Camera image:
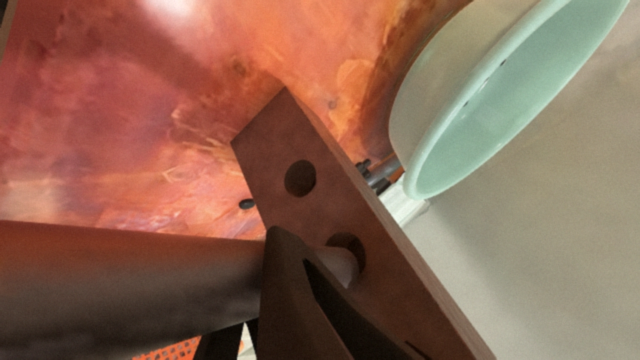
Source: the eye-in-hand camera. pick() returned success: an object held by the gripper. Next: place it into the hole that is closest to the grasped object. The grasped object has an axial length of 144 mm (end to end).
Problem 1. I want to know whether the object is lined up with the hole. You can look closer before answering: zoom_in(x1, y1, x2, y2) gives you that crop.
zoom_in(280, 190, 420, 330)
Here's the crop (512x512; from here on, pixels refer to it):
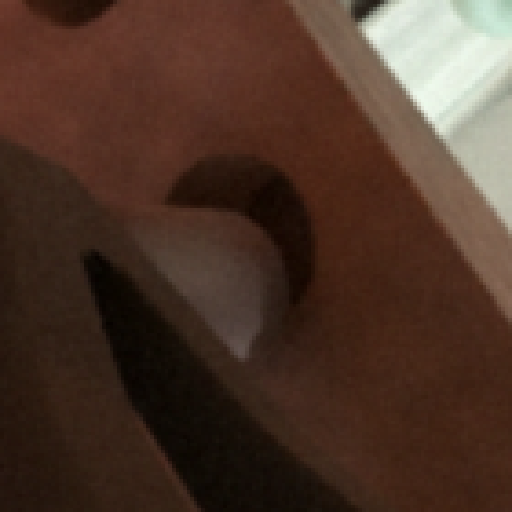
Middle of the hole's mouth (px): x=232, y=241
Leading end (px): x=219, y=284
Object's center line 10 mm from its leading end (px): x=193, y=287
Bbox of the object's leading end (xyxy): [154, 210, 287, 363]
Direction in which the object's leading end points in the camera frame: [0.44, 0.27, 0.85]
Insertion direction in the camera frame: [0.49, 0.24, 0.84]
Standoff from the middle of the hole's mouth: 4.1 mm
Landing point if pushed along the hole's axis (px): x=229, y=283
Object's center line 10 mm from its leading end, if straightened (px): x=190, y=289

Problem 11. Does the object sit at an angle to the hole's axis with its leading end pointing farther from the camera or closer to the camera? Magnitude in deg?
3° farther
